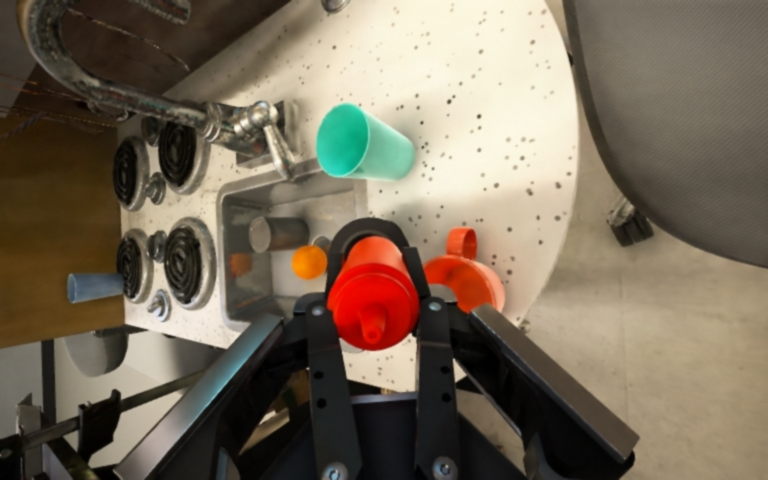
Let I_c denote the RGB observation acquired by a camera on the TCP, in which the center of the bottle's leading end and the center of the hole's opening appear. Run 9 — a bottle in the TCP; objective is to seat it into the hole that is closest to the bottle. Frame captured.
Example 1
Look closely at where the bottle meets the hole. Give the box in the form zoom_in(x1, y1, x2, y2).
zoom_in(280, 210, 470, 400)
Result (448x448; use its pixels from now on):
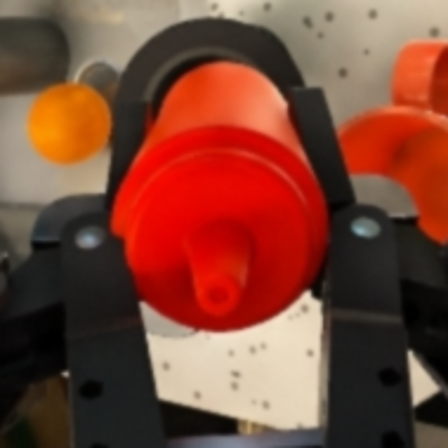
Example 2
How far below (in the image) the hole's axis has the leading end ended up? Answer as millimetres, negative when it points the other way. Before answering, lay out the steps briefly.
Leading end at [224, 123], hole at [212, 116]
Gap along the axis ≈ 16.5 mm
Pushed straight in, it lands at [220, 118]
Its miss has a component of 1.8 px toward the bottom of the picture
Scale that way ≈ 3.45 px/mm
Offset = 1.8 / 3.45 = 0.5 mm
Answer: 0.5
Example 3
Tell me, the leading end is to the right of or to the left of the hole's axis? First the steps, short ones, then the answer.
Leading end at [224, 123], hole at [212, 116]
Gap along the axis ≈ 16.5 mm
Pushed straight in, it lands at [220, 118]
Its miss has a component of 8.5 px to the right
Scale that way ≈ 3.46 px/mm
Offset = 8.5 / 3.46 = 2.5 mm
Answer: Right
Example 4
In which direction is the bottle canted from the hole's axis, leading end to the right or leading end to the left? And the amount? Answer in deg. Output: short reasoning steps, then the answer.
Leading end at [224, 123]
50 mm back along its center line: [239, 177]
If it were straight, that would be at [238, 147]
The difference has a component of 1.4 px to the right
At about 4.88 px/mm, that's 1.4 / 4.88 = 0.3 mm
Its rear end leans asin(0.3 / 50) = 0° that way
Answer: 0°
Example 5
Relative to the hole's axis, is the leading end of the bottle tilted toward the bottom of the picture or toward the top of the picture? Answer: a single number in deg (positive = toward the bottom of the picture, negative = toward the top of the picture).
-7
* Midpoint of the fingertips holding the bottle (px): [220, 136]
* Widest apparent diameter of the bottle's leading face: 127 px
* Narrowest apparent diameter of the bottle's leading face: 122 px
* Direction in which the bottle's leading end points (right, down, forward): [-0.09, -0.15, 0.98]
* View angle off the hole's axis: 6°
